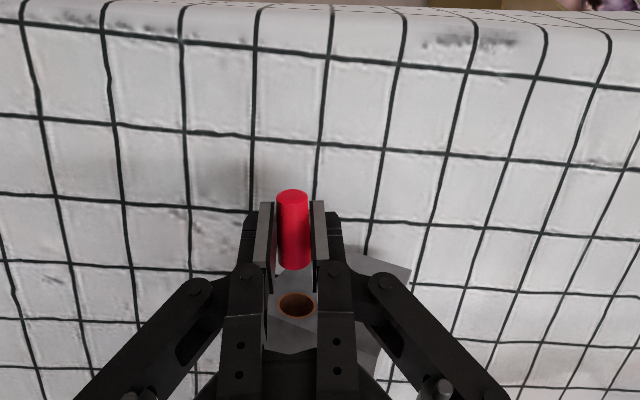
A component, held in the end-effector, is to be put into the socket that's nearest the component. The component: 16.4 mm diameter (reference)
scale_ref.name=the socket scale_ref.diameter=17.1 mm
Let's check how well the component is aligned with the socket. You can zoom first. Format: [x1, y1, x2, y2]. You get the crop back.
[160, 140, 380, 360]
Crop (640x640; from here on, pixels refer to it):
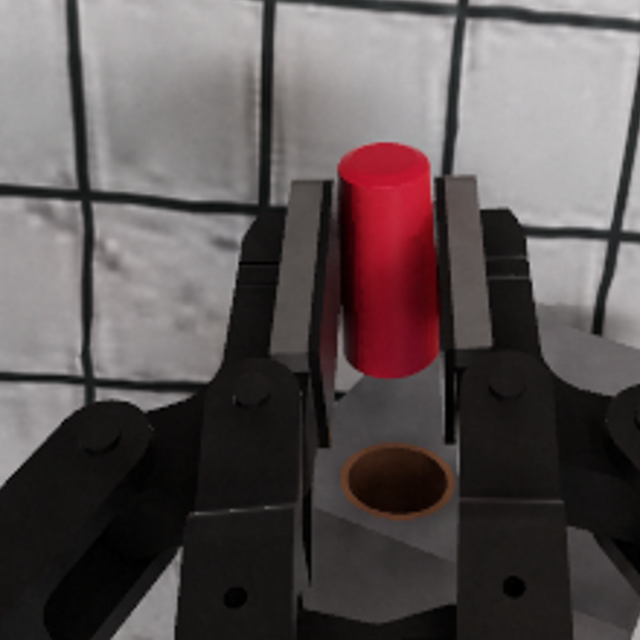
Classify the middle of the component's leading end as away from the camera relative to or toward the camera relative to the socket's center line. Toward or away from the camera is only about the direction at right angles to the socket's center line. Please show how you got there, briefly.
Leading end at (391, 348), socket at (397, 479)
Gap along the axis ≈ 23.0 mm
Pushed straight in, it lands at (382, 457)
Its miss has a component of 20.8 px away from the camera
Scale that way ≈ 3.77 px/mm
Offset = 20.8 / 3.77 = 5.5 mm
=> Away
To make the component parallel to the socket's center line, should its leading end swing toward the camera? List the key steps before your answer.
Leading end at (391, 348)
30 mm back along its center line: (385, 197)
If it were straight, that would be at (404, 187)
The difference has a component of 9.4 px toward the camera
At about 2.8 px/mm, that's 9.4 / 2.8 = 3.4 mm
Its rear end leans asin(3.4 / 30) = 7° that way, so its leading end points away from the camera
=> Yes
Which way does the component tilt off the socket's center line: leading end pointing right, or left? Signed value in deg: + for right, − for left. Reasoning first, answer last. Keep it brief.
Leading end at (391, 348)
30 mm back along its center line: (385, 197)
If it were straight, that would be at (404, 187)
The difference has a component of 18.2 px left
At about 6.44 px/mm, that's 18.2 / 6.44 = 2.8 mm
Its rear end leans asin(2.8 / 30) = 5° that way, so its leading end points right
=> +5
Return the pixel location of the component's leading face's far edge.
(393, 317)
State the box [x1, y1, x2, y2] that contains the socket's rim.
[347, 447, 447, 514]
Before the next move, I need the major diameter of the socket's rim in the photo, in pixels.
100 px
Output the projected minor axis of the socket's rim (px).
66 px
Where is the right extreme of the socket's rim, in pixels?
(447, 483)
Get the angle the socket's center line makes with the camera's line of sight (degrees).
50°
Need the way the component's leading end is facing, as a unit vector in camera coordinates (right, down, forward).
[0.00, 0.86, 0.52]
